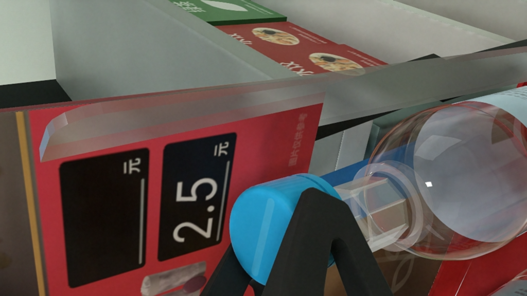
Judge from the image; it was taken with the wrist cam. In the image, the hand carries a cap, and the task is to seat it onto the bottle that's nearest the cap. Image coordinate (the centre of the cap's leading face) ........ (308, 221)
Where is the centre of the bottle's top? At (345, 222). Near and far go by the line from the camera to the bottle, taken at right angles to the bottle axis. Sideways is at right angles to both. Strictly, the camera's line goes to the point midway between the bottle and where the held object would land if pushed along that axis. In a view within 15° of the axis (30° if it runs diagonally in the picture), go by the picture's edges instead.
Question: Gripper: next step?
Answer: Swing the cap's back end 13° away from the camera, pivoting on its leading end. Shift the cap 4.4 mm down in the image and 3.5 mm away from the camera. Then push it straight on.
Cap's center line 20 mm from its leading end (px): (263, 237)
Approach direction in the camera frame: [0.81, -0.19, 0.55]
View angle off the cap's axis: 41°
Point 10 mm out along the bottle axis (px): (322, 231)
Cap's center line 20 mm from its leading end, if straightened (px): (254, 241)
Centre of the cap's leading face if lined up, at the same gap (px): (307, 237)
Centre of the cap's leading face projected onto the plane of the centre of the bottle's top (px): (347, 207)
